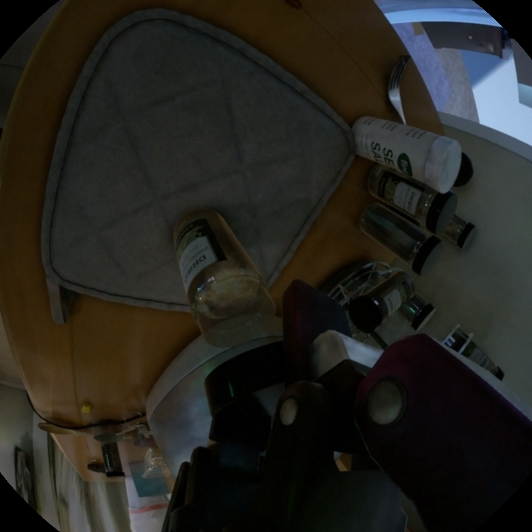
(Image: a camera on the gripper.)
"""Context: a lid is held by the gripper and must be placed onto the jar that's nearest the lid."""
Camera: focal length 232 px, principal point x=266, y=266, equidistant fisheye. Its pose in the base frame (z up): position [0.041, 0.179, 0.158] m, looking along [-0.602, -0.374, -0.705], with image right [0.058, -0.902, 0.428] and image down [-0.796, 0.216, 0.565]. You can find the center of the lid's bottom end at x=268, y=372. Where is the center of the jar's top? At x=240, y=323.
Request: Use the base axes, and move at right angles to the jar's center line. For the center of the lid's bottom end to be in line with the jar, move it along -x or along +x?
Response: -x
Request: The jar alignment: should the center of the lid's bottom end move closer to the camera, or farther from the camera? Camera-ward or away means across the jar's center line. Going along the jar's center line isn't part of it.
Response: farther
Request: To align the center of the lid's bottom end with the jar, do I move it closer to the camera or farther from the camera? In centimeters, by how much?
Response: farther, 1.0 cm
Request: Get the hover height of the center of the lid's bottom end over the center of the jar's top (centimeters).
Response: 3.1 cm
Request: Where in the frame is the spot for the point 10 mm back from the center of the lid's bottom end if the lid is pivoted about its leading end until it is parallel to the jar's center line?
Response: x=282, y=397
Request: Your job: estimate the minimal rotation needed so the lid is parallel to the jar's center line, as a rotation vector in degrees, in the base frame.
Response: [7, 4, 0]
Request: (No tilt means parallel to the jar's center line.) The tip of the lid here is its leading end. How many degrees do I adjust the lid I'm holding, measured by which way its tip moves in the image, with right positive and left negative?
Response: -8°
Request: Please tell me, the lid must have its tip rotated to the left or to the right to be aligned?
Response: To the left.
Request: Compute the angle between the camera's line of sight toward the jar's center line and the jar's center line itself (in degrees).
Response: 54°
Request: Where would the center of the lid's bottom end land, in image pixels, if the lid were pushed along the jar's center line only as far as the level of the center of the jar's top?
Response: x=235, y=309
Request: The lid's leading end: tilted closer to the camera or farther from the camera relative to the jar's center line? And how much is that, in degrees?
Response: closer, 2°
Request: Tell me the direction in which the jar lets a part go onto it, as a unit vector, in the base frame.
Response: [0.00, 0.00, -1.00]
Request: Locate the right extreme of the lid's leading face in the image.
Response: x=327, y=349
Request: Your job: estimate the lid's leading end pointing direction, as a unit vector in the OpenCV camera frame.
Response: [-0.30, -0.65, 0.70]
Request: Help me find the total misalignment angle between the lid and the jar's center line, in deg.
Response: 9°
